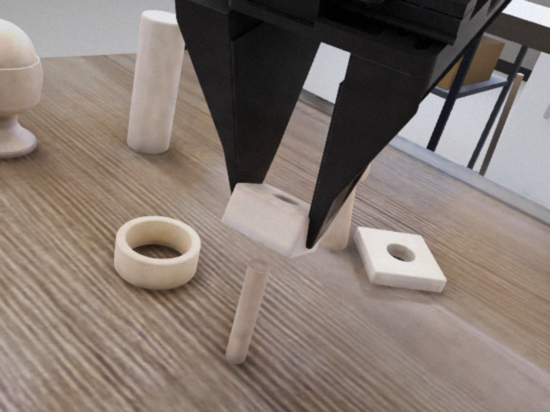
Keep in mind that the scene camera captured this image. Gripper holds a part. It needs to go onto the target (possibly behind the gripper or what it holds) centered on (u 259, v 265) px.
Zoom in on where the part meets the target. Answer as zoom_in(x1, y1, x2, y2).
zoom_in(180, 160, 350, 330)
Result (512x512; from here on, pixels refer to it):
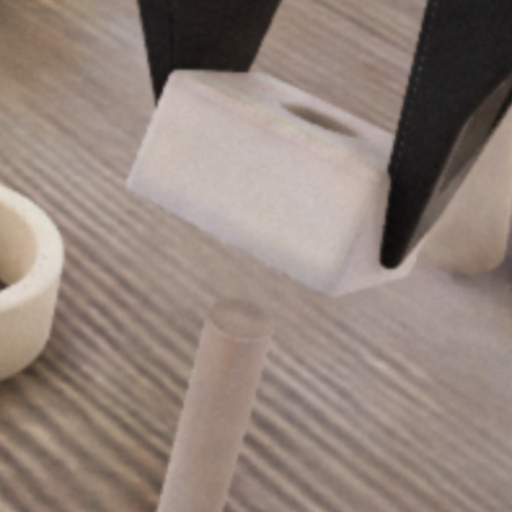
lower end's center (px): [270, 232]
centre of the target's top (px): [241, 317]
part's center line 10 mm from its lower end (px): [300, 160]
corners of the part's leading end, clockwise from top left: [117, 186], [220, 176], [411, 276], [330, 300]
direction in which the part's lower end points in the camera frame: [-0.38, 0.91, 0.18]
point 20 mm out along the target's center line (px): [275, 187]
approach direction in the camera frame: [-0.22, 0.84, 0.50]
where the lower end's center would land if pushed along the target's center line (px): [250, 305]
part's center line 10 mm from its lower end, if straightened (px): [287, 166]
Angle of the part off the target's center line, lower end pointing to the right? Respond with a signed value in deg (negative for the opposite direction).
-8
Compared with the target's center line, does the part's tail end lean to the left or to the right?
right
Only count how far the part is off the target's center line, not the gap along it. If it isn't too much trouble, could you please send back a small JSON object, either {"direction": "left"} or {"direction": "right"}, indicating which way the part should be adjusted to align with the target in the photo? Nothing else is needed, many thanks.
{"direction": "left"}
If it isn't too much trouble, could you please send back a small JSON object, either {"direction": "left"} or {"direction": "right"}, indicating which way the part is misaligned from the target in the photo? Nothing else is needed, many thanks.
{"direction": "right"}
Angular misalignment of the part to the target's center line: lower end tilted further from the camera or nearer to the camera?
nearer
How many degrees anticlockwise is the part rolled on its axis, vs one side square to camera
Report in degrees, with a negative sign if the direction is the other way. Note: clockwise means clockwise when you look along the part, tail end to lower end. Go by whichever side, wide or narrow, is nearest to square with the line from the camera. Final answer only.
-20
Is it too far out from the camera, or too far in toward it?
Too far out from the camera, 3.2 mm.
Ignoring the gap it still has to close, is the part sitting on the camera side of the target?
No
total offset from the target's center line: 3.2 mm
